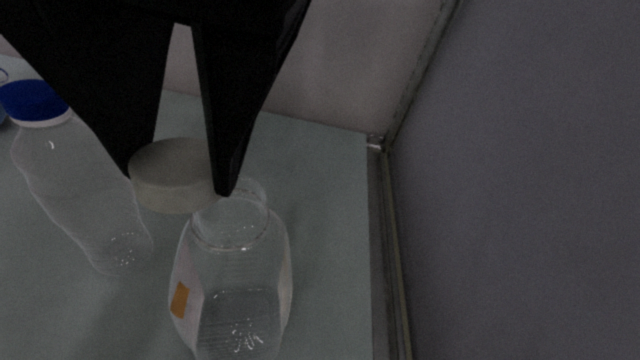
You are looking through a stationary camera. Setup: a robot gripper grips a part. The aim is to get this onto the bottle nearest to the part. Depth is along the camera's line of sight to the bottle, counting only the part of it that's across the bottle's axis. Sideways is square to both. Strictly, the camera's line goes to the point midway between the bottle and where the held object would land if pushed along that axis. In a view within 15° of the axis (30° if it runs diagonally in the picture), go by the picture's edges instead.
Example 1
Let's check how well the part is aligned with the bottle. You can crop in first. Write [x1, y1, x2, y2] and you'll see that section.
[30, 70, 320, 360]
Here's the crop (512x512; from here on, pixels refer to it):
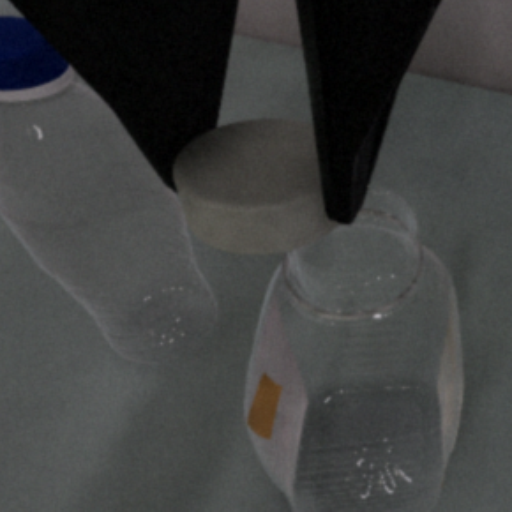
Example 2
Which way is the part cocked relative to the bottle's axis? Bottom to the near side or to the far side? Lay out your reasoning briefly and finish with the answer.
If it were straight, the part would be seen about 45° from end-on
It's seen about 50° from end-on
Its top leans 50 - 45 = 5° to the far side, so its bottom points to the near side
Final answer: near side
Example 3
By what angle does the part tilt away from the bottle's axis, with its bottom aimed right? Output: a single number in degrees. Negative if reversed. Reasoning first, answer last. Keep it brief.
Bottom at [273, 201]
10 mm back along its center line: [268, 174]
If it were straight, that would be at [267, 176]
The difference has a component of 1.8 px right
At about 4.04 px/mm, that's 1.8 / 4.04 = 0.4 mm
Its top leans asin(0.4 / 10) = 2° that way, so its bottom points left
Final answer: -2
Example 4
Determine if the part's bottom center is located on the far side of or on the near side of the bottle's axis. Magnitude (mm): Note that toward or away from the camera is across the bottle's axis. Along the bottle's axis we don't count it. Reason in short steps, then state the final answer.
Bottom at [273, 201], bottle at [352, 225]
Gap along the axis ≈ 2.9 mm
Pushed straight on, it lands at [275, 208]
Its miss has a component of 29.8 px to the far side
Scale that way ≈ 2.47 px/mm
Offset = 29.8 / 2.47 = 12.1 mm
Final answer: far side, 12.1 mm
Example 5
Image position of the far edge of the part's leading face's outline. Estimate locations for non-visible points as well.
[269, 159]
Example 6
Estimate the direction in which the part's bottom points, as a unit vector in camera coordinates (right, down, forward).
[-0.18, 0.77, 0.61]
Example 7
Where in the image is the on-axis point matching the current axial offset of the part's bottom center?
[352, 218]
